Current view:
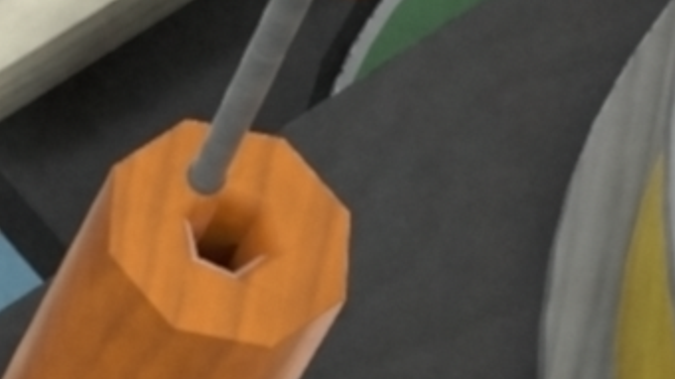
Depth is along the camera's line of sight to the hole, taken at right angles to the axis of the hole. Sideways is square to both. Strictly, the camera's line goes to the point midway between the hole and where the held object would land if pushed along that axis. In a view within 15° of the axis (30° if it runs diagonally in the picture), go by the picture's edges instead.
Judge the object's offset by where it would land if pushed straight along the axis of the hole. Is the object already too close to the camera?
Yes
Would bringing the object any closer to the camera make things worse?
Yes
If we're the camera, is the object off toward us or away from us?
toward us
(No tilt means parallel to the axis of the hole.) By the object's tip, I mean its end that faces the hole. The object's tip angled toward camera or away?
away
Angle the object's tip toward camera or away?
toward
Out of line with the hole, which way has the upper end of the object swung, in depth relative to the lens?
Toward the lens
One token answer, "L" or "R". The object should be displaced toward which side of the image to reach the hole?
R
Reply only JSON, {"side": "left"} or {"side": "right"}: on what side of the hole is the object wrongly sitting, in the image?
{"side": "left"}
